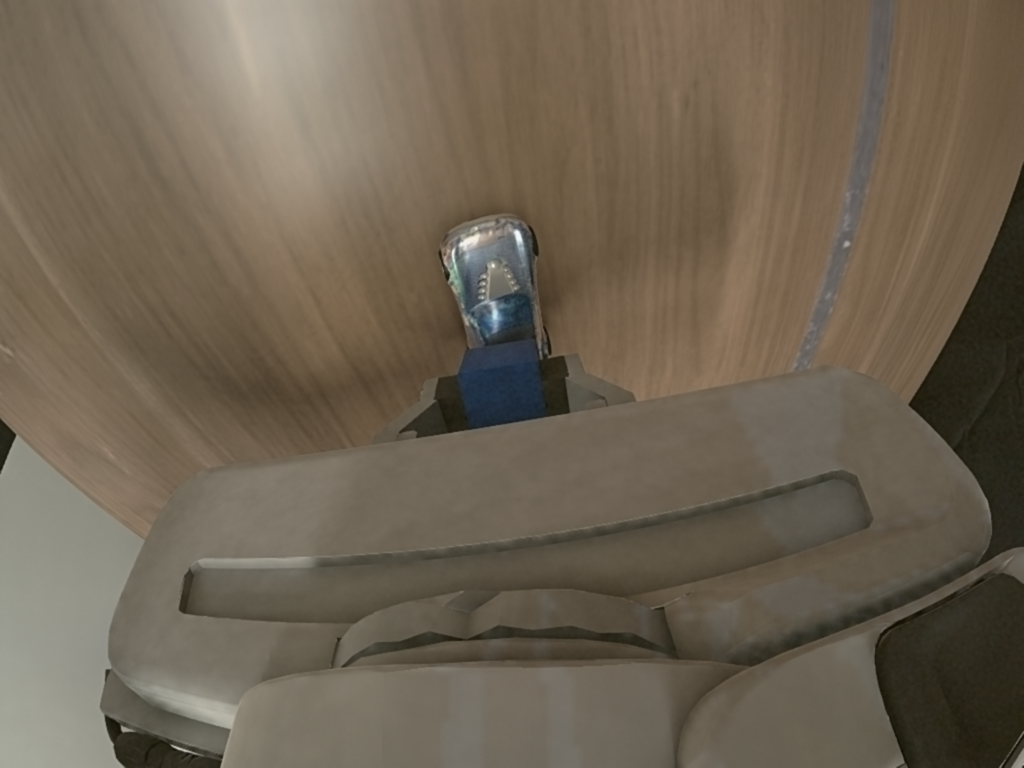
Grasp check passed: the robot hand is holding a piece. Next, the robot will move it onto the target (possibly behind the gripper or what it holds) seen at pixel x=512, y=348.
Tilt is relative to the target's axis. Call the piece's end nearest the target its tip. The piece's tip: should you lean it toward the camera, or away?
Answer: toward
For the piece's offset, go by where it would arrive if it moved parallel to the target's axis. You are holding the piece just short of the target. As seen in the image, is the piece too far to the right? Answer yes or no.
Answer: No
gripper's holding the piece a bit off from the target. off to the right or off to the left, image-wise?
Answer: to the left
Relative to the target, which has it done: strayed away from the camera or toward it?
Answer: away
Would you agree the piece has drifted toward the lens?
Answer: No
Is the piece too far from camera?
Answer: Yes
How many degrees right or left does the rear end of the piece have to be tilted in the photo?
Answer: 7° right.
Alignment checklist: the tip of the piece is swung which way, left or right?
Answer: right
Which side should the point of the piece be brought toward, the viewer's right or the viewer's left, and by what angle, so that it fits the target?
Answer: The viewer's left, 7°
